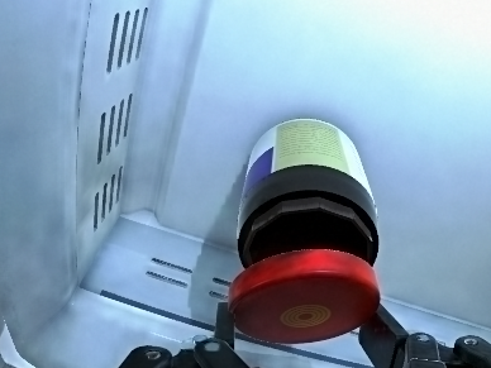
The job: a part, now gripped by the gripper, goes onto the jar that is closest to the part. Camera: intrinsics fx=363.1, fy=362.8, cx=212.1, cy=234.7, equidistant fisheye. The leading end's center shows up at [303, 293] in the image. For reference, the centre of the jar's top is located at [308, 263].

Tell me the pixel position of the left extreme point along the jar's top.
[243, 263]

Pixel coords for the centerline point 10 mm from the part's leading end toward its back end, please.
[305, 314]

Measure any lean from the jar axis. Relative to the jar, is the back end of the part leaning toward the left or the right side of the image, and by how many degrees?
Toward the right side, 6 degrees

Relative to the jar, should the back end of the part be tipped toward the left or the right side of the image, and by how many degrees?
Toward the left side, 6 degrees

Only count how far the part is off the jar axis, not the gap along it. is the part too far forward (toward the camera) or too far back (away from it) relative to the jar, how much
too far back, 8.4 mm

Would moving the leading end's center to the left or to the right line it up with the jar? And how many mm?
Right, 2.4 mm

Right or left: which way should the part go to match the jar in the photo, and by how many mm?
Right, 2.4 mm

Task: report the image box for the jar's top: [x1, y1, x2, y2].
[243, 208, 373, 305]

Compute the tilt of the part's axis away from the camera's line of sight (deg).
61°

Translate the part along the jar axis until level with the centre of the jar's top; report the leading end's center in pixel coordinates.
[303, 276]

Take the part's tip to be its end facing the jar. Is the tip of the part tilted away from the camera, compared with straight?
No

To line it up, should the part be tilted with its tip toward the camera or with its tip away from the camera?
Tilt it 13° with its tip away from the camera.

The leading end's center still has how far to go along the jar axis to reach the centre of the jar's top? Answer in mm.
10.0 mm

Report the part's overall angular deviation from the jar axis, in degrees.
14°

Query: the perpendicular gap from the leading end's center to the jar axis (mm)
8.7 mm
